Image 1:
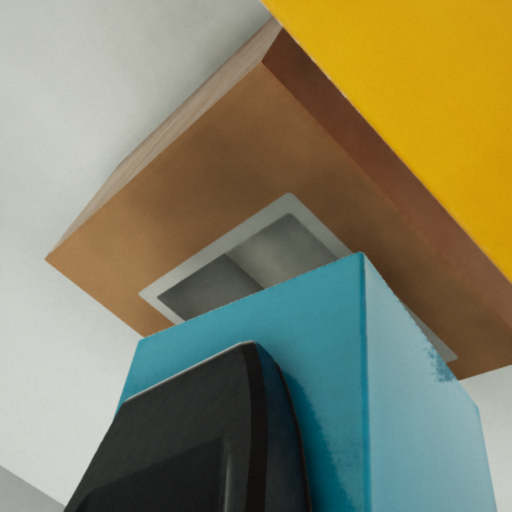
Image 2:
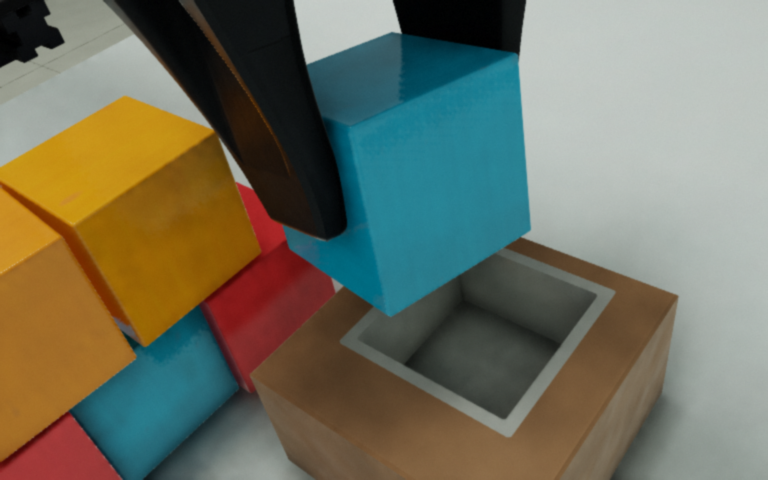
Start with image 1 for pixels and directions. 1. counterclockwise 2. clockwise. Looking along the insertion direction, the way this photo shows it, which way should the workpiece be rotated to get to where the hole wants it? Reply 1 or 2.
1
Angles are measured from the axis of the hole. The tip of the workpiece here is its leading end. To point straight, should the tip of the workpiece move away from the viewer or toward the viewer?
toward
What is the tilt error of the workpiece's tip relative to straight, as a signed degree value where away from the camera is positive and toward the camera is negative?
+2°
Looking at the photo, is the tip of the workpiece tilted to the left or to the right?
To the left.
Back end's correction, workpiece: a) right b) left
b
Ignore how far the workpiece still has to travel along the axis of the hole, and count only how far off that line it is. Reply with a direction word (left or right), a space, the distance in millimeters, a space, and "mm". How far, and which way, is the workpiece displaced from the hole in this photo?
right 6.2 mm
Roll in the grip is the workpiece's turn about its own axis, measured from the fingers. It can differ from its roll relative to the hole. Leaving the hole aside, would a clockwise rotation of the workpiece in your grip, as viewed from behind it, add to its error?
Yes
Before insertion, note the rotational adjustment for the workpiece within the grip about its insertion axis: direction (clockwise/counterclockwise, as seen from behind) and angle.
Counterclockwise, 2°
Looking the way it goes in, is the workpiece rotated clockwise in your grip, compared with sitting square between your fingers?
Yes
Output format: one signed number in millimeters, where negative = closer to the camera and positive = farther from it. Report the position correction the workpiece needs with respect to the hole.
14.1
